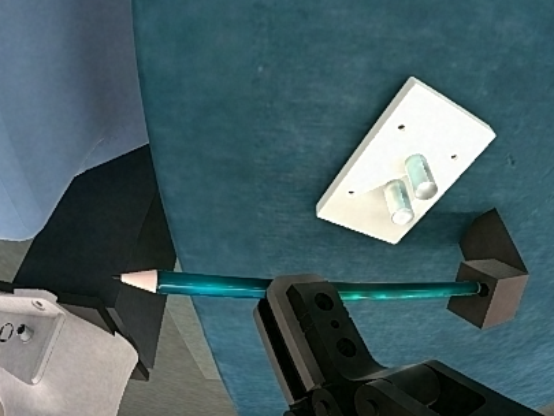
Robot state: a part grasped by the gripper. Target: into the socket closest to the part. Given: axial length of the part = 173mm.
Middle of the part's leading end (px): (476,287)
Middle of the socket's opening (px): (482,290)
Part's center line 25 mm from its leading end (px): (448,289)
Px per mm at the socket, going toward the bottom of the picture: 1.8
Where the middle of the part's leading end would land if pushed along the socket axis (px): (478,287)

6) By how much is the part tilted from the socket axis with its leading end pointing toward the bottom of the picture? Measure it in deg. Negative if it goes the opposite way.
+4

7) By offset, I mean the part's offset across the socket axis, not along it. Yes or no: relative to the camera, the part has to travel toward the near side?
Yes

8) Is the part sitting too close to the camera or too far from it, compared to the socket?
Too far

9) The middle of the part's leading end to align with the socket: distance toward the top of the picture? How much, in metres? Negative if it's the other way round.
-0.002

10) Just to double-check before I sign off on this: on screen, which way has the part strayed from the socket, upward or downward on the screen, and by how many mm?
Upward, 2 mm
